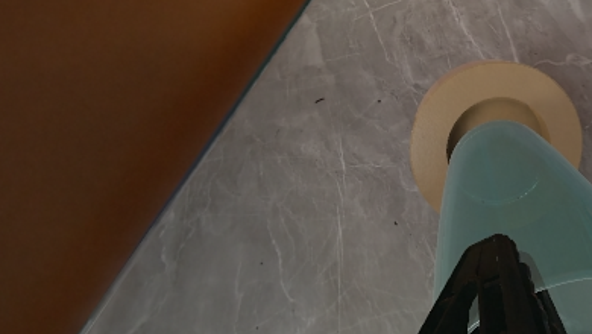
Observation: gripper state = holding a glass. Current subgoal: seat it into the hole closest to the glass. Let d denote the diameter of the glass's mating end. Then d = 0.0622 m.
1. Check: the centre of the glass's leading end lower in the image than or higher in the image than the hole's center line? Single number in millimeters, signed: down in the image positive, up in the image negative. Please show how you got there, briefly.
Leading end at [497, 162], hole at [499, 149]
Gap along the axis ≈ 8.1 mm
Pushed straight in, it lands at [495, 158]
Its miss has a component of 8.4 px down in the image
Scale that way ≈ 1.59 px/mm
Offset = 8.4 / 1.59 = 5.3 mm
Answer: 5.3

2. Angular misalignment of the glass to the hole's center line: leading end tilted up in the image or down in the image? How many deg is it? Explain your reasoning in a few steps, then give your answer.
Leading end at [497, 162]
50 mm back along its center line: [518, 221]
If it were straight, that would be at [520, 200]
The difference has a component of 22.7 px down in the image
At about 2.11 px/mm, that's 22.7 / 2.11 = 10.8 mm
Its rear end leans asin(10.8 / 50) = 12° that way, so its leading end points up in the image
Answer: Up, 12°

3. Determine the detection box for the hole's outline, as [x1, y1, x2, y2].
[446, 97, 550, 200]

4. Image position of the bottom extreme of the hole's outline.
[499, 200]

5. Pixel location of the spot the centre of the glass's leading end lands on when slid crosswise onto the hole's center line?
[502, 153]

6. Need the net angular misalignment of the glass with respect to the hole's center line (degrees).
12°
